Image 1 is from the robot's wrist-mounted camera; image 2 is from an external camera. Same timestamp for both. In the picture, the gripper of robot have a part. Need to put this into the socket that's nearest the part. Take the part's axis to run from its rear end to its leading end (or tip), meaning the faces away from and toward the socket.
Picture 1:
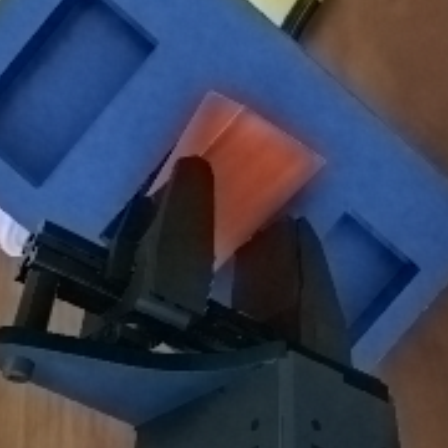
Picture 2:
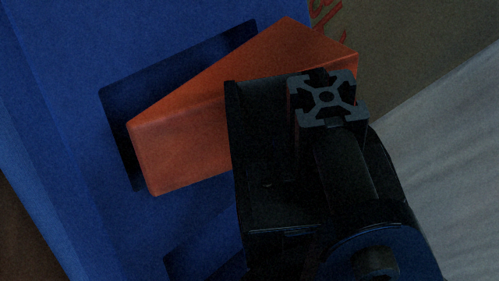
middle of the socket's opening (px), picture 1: (194, 198)
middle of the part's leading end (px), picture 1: (196, 198)
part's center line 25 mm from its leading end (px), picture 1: (224, 227)
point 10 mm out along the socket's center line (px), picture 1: (195, 199)
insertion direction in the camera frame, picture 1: [-0.02, -0.08, 1.00]
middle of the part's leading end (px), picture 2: (217, 102)
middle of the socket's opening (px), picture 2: (199, 99)
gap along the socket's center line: 0.82 cm
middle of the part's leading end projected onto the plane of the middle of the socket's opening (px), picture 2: (199, 99)
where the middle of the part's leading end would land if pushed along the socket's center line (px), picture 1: (195, 198)
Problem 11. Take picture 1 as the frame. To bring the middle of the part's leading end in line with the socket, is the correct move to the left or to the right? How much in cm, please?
left, 0.03 cm
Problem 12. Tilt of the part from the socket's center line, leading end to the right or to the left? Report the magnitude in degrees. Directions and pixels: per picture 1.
left, 15.3 degrees
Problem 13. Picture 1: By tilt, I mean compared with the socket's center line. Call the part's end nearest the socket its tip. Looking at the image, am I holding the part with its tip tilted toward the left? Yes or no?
Yes
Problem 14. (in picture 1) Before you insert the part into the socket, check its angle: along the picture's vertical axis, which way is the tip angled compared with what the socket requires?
Up
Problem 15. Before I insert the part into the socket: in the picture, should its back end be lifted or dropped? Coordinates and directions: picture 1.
Lifted
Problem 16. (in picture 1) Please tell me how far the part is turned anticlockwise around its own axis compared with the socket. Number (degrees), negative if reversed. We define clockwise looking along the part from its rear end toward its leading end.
10.1
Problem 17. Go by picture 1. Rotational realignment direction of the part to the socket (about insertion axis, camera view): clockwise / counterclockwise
clockwise
